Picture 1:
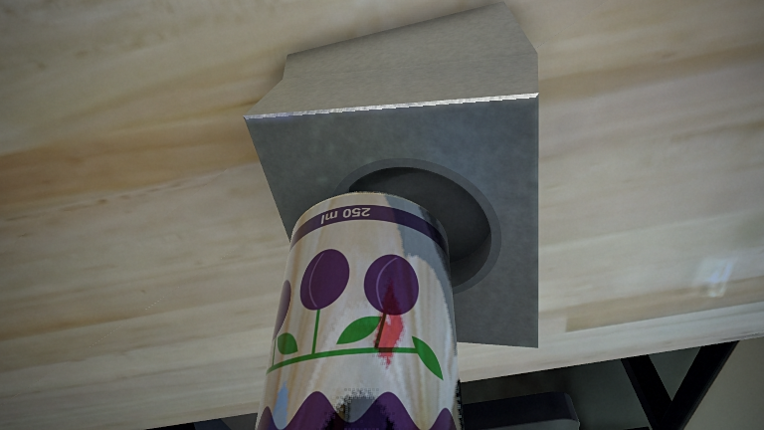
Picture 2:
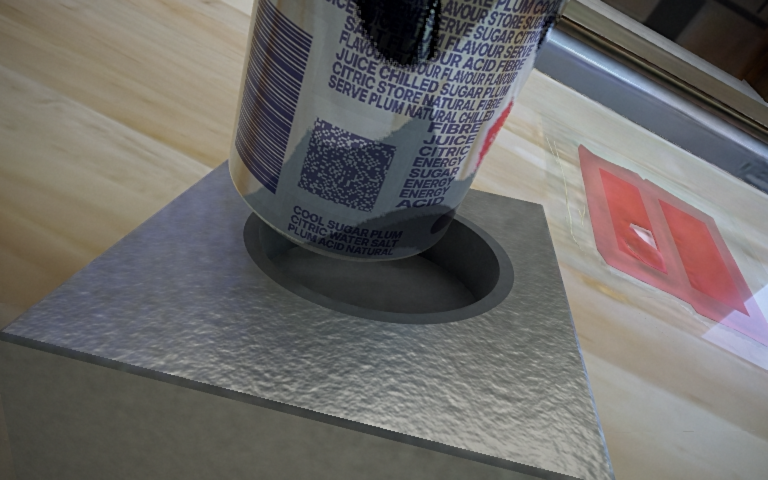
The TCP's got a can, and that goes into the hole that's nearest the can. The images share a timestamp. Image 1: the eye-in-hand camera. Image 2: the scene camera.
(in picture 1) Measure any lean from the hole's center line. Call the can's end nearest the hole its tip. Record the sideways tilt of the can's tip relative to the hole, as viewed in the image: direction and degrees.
Left, 14.8°
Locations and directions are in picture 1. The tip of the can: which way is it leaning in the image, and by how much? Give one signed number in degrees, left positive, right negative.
14.8°
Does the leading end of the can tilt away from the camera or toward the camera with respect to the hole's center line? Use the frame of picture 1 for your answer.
Toward
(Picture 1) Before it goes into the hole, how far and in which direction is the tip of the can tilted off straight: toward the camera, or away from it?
7.3° toward the camera
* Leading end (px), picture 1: [370, 235]
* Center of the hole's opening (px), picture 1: [411, 235]
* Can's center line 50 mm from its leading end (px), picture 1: [363, 373]
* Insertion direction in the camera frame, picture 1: [0.24, -0.59, 0.77]
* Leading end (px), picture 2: [339, 194]
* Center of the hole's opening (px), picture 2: [381, 241]
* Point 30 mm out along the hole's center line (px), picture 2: [406, 117]
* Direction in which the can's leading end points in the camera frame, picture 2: [-0.31, 0.70, 0.64]
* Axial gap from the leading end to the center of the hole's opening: 7.1 mm
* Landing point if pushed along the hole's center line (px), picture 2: [335, 220]
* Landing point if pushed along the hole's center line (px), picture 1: [375, 223]
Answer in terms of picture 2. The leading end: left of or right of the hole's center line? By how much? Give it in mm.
Left, 11.7 mm
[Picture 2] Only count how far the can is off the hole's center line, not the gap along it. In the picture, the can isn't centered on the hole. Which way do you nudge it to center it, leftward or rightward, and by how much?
Rightward, 11.7 mm
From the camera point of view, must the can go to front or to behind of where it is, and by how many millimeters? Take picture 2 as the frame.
To front, 6.8 mm
